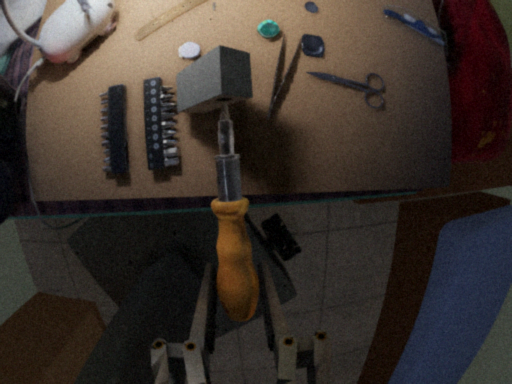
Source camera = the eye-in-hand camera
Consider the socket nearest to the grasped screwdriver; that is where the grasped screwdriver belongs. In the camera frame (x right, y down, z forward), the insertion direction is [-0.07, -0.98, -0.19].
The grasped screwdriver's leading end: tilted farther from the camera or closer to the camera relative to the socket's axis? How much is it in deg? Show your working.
If it were straight, the grasped screwdriver would be seen about 78° from end-on
It's seen about 79° from end-on
Its back end leans 79 - 78 = 1° farther from the camera, so its leading end points closer to the camera
Final answer: Closer, 1°
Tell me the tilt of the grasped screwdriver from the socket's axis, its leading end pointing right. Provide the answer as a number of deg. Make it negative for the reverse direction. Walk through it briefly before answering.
Leading end at [224, 101]
50 mm back along its center line: [228, 171]
If it were straight, that would be at [229, 171]
The difference has a component of 0.9 px left
At about 1.41 px/mm, that's 0.9 / 1.41 = 0.6 mm
Its back end leans asin(0.6 / 50) = 1° that way, so its leading end points right
Final answer: 1
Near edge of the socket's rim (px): [223, 97]
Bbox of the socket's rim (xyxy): [215, 97, 232, 101]
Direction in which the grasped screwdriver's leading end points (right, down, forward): [-0.05, -0.98, -0.20]
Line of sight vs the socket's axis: 78°
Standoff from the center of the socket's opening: 1.8 mm
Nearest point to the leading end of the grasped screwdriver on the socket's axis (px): [224, 102]
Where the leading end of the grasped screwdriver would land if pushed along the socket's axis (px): [224, 98]
